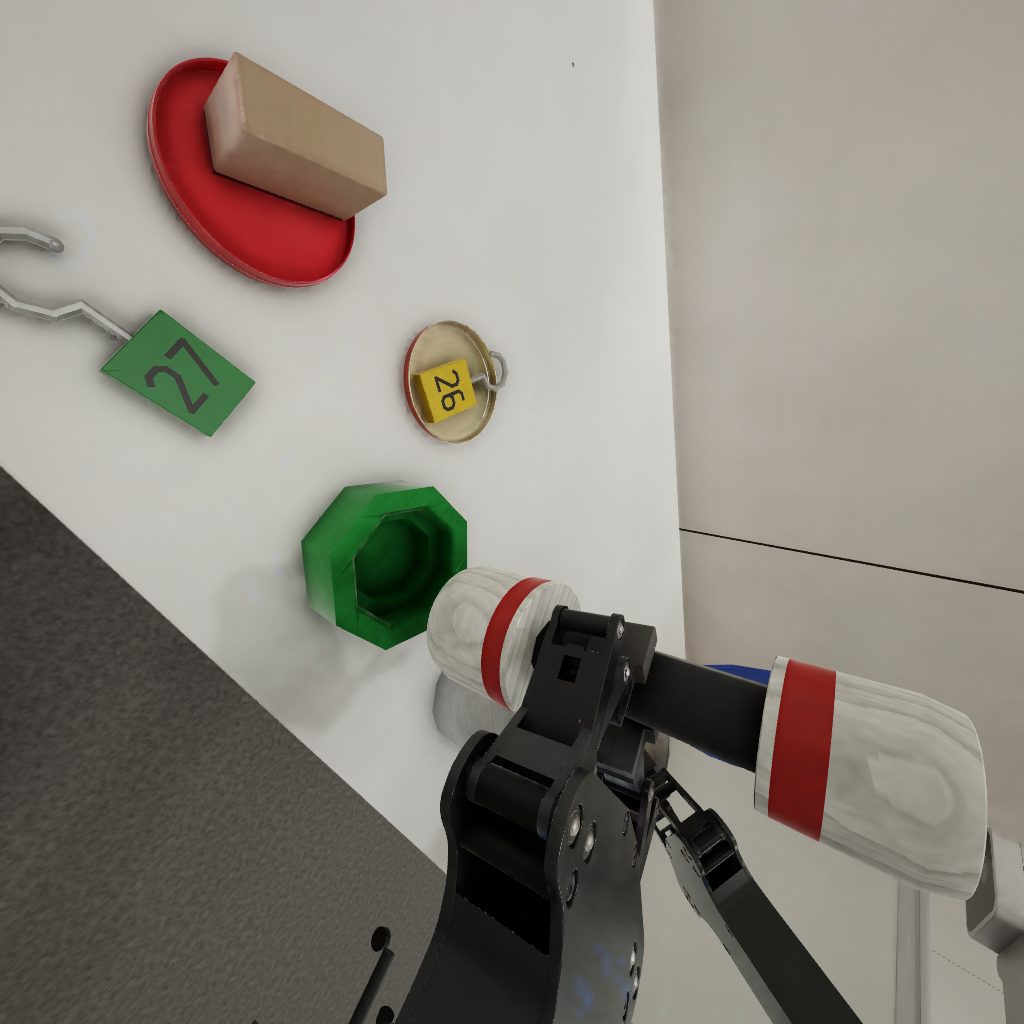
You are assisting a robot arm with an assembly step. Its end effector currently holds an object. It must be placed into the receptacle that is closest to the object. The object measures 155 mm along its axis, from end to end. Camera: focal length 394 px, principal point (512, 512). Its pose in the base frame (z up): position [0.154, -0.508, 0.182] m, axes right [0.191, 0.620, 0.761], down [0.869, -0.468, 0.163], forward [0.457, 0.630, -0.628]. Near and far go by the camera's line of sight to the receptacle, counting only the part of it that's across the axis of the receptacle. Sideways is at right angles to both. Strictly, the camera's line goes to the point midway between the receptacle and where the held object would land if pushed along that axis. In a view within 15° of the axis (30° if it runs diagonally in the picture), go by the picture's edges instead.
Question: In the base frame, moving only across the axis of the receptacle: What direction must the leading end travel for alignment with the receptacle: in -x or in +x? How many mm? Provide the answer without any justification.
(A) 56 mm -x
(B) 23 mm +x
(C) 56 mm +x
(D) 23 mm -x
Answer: D

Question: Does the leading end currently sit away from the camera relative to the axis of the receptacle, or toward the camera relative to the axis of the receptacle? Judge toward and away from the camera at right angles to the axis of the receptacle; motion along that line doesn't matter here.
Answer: Away

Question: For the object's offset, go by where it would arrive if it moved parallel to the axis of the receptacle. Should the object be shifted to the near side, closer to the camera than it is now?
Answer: Yes

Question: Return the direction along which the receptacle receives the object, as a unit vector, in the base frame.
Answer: [0.00, 0.00, -1.00]

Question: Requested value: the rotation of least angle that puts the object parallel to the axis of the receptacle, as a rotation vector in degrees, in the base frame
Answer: [2, 4, 0]

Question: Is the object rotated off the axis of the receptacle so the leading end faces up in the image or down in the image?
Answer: Down

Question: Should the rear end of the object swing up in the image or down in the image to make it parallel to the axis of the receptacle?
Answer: Down
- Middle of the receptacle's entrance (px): (410, 566)
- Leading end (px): (467, 618)
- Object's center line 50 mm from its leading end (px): (557, 651)
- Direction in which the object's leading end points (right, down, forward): [-0.77, -0.09, 0.63]
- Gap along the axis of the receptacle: 30 mm
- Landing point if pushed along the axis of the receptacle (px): (427, 599)
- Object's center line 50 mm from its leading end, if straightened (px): (556, 661)
